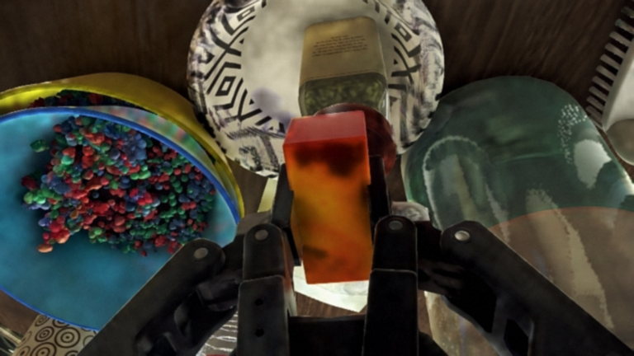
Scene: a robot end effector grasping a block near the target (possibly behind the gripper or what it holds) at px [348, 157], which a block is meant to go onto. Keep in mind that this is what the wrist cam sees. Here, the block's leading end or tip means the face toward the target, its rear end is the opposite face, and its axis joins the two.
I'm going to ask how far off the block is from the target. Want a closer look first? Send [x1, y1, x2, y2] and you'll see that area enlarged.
[240, 70, 470, 300]
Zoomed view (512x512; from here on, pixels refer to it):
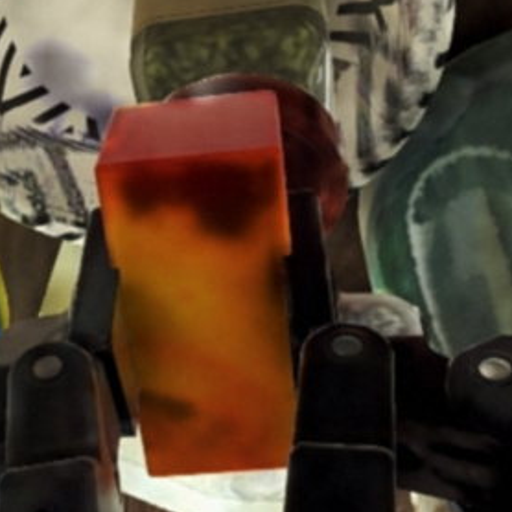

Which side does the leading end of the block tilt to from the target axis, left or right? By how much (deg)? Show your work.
Leading end at (212, 248)
20 mm back along its center line: (210, 300)
If it were straight, that would be at (213, 326)
The difference has a component of 2.1 px left
At about 5.89 px/mm, that's 2.1 / 5.89 = 0.4 mm
Its rear end leans asin(0.4 / 20) = 1° that way, so its leading end points right
Final answer: Right, 1 deg

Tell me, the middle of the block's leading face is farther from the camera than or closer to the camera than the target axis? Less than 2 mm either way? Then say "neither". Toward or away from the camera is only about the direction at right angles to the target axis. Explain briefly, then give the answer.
Leading end at (212, 248), target at (241, 195)
Gap along the axis ≈ 23.4 mm
Pushed straight on, it lands at (212, 170)
Its miss has a component of 25.9 px closer to the camera
Scale that way ≈ 3.81 px/mm
Offset = 25.9 / 3.81 = 6.8 mm
Final answer: Closer

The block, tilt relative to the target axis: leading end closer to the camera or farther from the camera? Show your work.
If it were straight, the block would be seen about 42° from end-on
It's seen about 26° from end-on
Its rear end leans 42 - 26 = 16° closer to the camera, so its leading end points farther from the camera
Final answer: Farther

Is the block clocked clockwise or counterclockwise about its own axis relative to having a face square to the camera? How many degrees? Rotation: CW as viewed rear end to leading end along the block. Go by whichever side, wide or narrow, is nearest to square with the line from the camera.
Counterclockwise, 9 deg

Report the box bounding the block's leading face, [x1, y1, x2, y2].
[112, 87, 302, 386]

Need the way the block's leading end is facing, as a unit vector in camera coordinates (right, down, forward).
[0.06, -0.44, 0.90]
